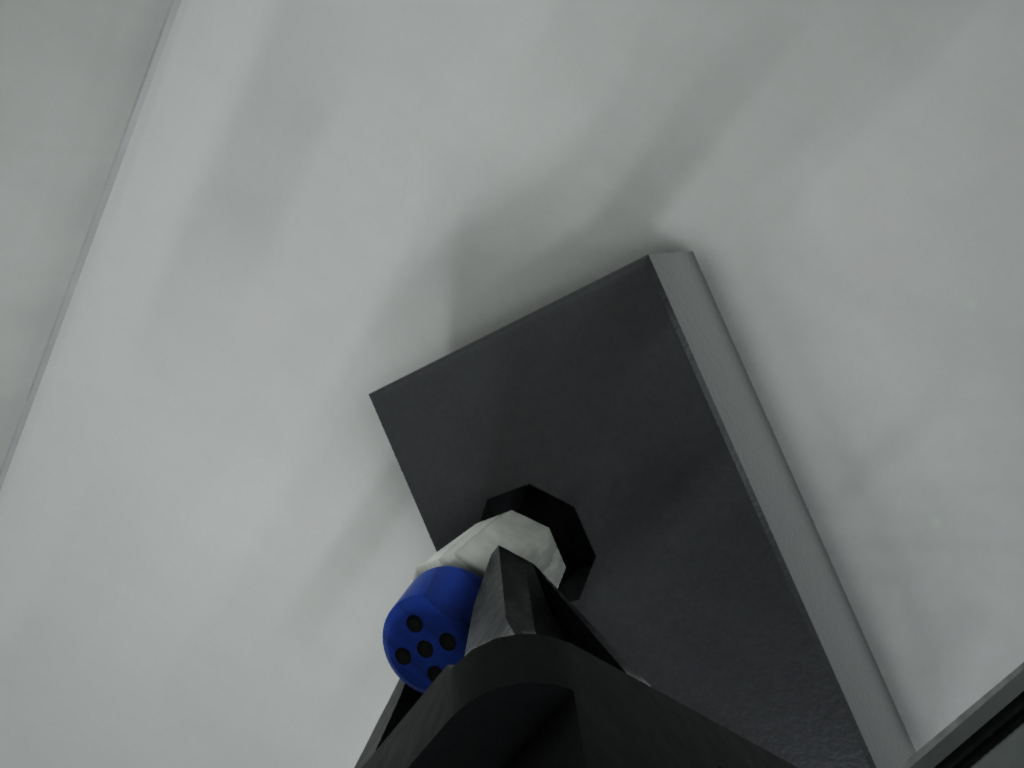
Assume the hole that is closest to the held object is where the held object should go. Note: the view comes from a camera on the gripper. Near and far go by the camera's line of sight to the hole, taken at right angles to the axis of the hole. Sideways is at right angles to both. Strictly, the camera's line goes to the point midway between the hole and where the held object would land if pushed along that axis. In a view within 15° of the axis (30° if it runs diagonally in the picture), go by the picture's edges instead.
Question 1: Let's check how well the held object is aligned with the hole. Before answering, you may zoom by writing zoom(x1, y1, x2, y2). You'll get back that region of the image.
zoom(310, 340, 720, 750)
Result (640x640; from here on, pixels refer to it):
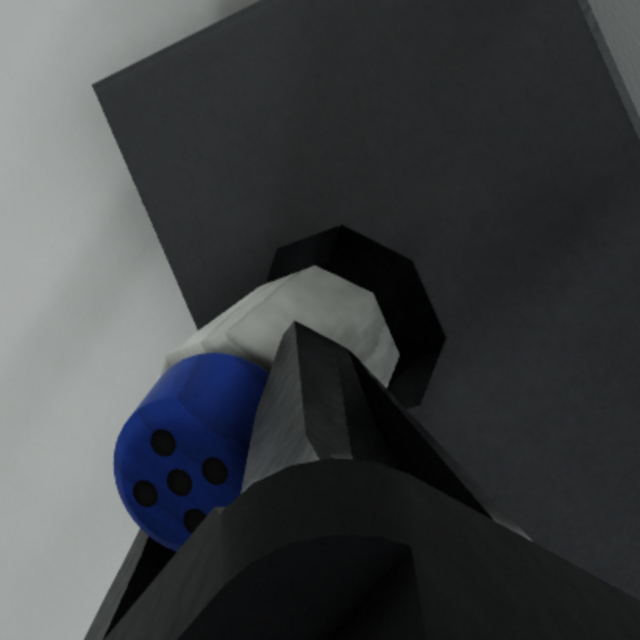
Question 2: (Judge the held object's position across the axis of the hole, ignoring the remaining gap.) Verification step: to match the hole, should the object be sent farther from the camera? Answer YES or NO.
NO
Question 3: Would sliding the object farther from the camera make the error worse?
Yes
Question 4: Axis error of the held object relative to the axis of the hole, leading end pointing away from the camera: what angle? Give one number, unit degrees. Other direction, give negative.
+8
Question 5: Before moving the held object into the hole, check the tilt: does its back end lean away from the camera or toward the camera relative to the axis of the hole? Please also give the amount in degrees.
Toward, 8°
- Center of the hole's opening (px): (347, 325)
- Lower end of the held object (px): (321, 344)
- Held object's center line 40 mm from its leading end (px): (203, 459)
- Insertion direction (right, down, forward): [0.44, -0.17, 0.88]
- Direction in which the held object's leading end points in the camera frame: [0.33, -0.10, 0.94]
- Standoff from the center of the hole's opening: 4.0 mm
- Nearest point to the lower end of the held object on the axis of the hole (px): (335, 335)
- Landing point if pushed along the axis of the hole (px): (333, 334)
